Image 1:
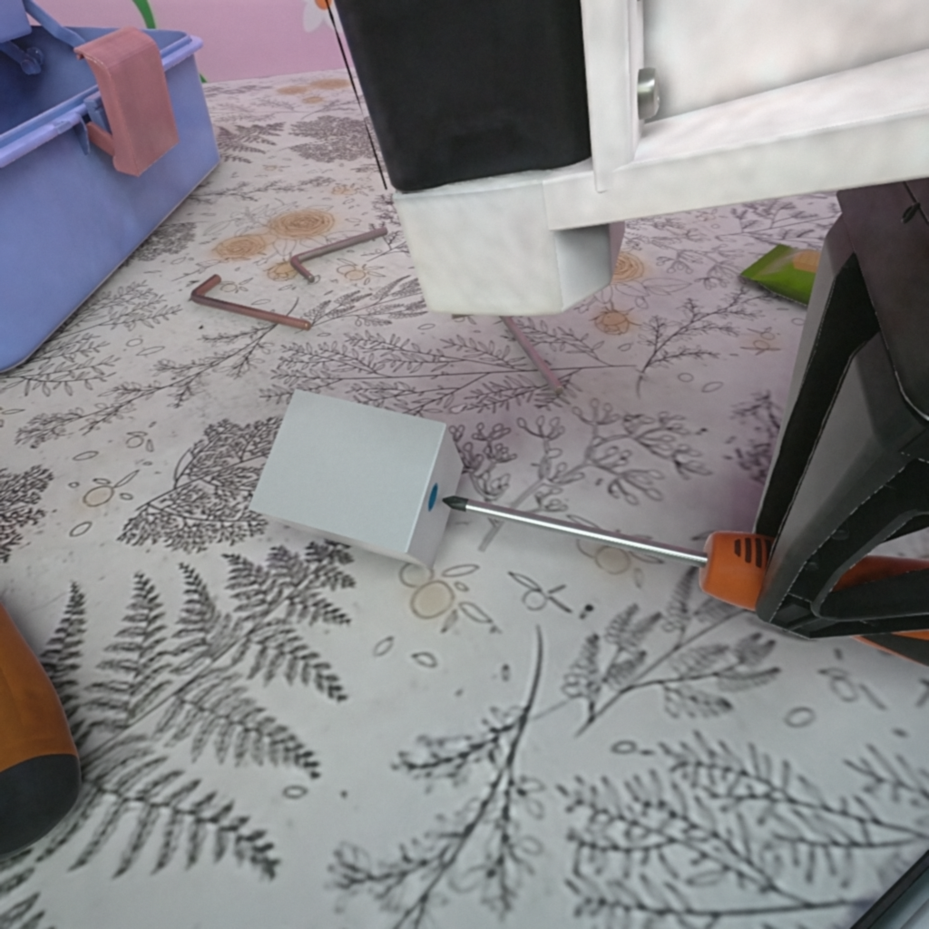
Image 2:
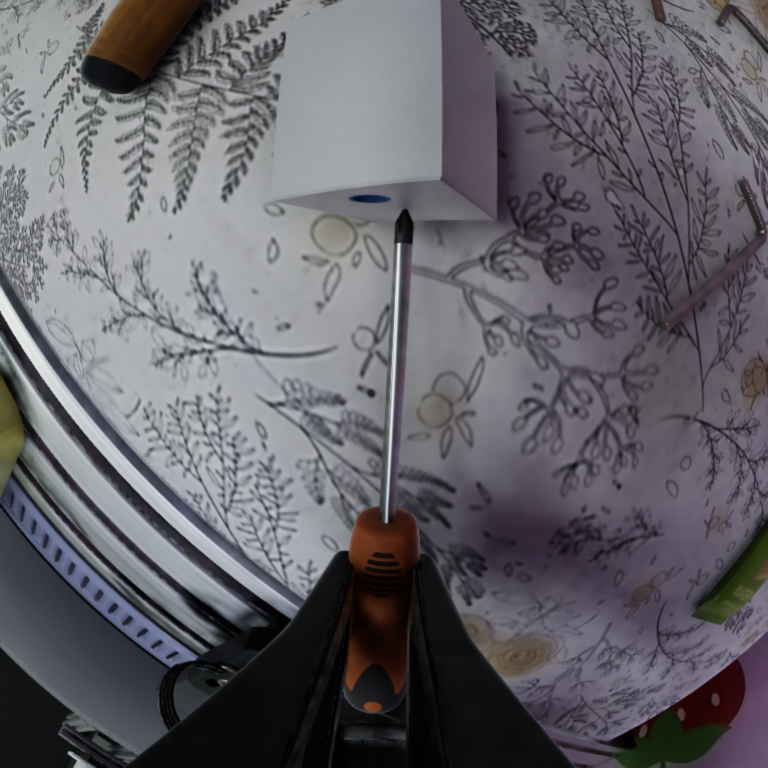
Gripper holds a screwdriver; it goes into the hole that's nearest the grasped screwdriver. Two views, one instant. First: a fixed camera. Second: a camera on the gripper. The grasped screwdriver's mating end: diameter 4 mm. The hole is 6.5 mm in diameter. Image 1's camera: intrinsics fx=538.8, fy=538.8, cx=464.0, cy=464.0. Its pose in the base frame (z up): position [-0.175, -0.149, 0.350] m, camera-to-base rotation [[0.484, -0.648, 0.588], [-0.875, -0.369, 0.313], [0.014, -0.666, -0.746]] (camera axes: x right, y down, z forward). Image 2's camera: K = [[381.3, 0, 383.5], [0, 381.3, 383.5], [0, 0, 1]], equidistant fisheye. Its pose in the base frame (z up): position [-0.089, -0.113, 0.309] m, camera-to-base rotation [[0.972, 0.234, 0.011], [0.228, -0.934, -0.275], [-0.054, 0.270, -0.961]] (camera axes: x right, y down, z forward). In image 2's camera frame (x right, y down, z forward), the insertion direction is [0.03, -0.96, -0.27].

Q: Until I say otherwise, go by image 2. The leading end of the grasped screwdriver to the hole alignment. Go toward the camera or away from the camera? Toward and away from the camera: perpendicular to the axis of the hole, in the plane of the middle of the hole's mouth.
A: Toward

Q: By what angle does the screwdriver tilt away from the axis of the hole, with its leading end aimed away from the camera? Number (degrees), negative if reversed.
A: +4

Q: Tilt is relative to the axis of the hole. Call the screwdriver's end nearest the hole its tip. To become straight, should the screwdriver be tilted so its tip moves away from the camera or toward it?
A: It should be tilted so its tip moves toward the camera.

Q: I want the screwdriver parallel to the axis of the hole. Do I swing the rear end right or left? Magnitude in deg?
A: Right, 1 degree

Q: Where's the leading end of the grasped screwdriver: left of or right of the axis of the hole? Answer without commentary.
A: Right

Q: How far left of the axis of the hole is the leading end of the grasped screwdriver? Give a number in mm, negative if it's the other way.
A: -7
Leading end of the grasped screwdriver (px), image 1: (442, 499)
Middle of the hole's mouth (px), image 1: (433, 497)
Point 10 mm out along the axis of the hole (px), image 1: (468, 506)
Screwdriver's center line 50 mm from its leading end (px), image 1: (618, 541)
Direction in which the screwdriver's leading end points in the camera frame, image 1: [-0.95, -0.20, 0.25]
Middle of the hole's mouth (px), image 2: (369, 199)
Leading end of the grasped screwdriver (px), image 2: (405, 209)
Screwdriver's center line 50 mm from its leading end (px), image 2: (391, 437)
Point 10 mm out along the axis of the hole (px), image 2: (368, 249)
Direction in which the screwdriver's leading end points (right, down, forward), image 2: [0.05, -0.98, -0.21]
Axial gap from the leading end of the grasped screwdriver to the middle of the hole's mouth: 0 mm
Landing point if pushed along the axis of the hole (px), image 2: (405, 208)
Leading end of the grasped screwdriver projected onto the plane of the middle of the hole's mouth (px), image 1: (441, 499)
